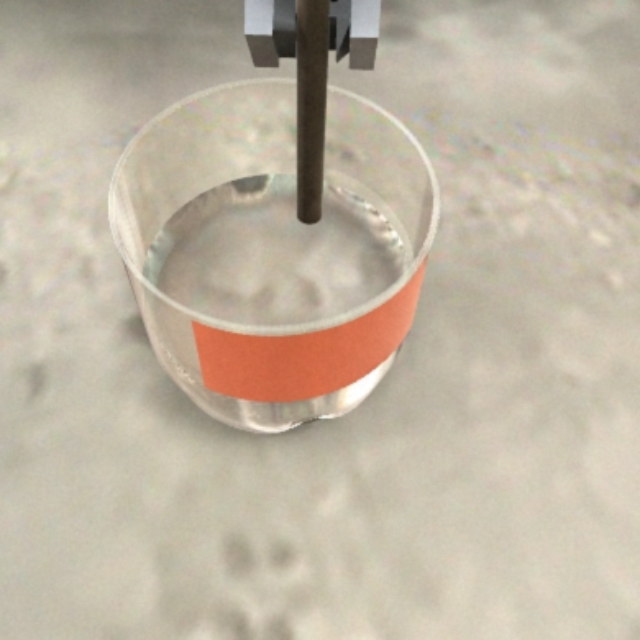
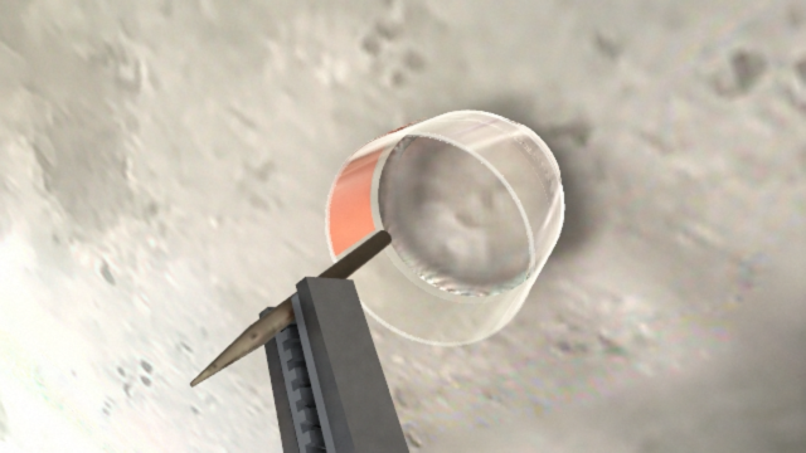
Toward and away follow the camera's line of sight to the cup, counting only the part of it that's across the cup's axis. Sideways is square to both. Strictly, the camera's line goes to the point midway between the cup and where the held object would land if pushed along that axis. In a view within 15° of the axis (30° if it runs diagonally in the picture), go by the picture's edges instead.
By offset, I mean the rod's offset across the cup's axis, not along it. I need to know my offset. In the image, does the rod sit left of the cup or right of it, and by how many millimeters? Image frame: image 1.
Right of it, 6 mm
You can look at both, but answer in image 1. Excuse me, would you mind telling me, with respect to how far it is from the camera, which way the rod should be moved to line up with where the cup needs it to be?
Farther from the camera
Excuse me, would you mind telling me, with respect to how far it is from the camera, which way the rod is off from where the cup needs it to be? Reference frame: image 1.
Too near the camera
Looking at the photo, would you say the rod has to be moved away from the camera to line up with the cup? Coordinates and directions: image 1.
Yes
